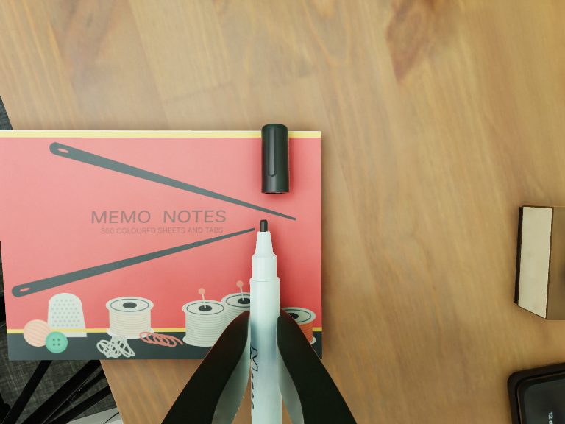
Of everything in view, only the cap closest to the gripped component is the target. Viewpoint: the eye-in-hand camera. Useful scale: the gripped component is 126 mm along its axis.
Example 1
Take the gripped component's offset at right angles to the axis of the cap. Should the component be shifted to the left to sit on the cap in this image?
No
